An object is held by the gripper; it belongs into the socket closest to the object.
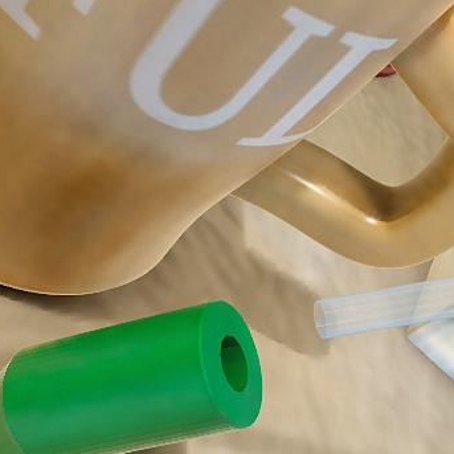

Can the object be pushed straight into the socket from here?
Not yet. Tilt the object's rear end 3.3° toward the top of the picture, pivoting on its leading end. Shift the object 0.005 m toward the bottom of the picture and 0.006 m toward the viewer. Then push it straight in.

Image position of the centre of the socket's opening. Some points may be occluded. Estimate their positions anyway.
[234, 363]

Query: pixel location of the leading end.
[320, 319]

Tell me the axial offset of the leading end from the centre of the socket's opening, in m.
0.018

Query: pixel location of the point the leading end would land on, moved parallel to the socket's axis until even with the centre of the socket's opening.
[239, 338]
